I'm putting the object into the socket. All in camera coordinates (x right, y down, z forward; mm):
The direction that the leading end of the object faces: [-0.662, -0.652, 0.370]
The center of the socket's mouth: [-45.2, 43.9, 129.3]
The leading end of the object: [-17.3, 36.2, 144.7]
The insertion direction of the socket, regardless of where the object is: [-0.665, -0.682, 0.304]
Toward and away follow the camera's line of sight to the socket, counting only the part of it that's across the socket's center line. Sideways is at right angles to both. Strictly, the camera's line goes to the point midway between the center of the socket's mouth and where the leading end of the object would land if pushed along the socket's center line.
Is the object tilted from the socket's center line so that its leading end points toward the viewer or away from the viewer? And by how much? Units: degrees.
4° away
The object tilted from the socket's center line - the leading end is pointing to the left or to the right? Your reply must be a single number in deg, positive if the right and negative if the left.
0
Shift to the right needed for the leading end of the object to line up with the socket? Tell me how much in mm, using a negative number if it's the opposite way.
-30
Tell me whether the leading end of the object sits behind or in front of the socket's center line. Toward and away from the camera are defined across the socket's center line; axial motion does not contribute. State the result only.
Behind
